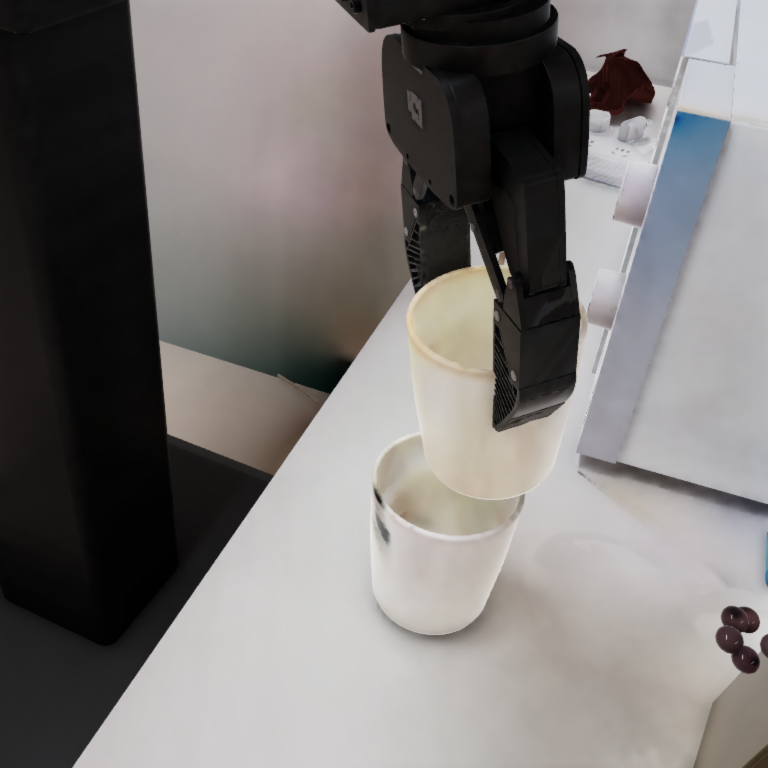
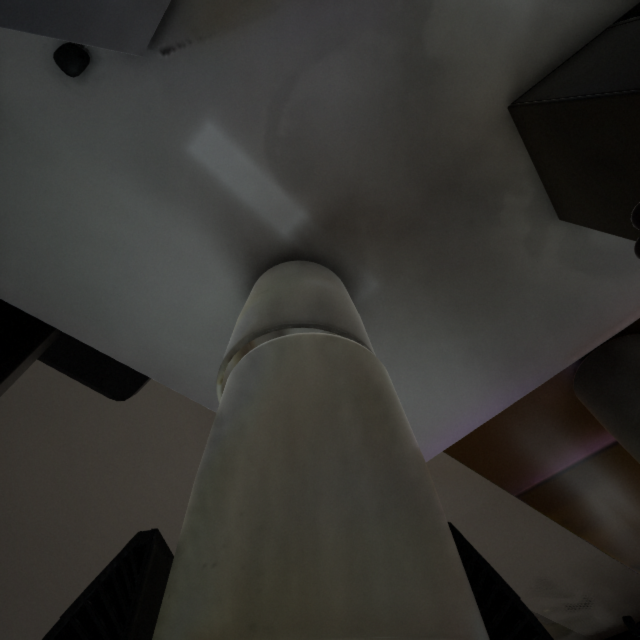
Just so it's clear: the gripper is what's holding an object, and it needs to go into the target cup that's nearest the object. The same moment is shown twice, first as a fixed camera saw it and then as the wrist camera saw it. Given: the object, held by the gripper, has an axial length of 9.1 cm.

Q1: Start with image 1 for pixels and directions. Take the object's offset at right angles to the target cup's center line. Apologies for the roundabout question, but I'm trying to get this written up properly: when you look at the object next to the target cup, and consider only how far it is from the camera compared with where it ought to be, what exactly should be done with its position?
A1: Move it closer to the camera
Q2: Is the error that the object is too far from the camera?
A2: Yes
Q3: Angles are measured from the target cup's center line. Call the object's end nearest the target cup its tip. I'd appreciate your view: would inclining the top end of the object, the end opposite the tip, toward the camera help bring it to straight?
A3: No
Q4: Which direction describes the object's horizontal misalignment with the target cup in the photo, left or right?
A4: Right
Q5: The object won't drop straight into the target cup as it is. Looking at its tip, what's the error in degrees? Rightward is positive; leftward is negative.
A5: +7°
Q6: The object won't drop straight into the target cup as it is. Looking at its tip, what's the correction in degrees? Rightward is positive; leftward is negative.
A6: -7°
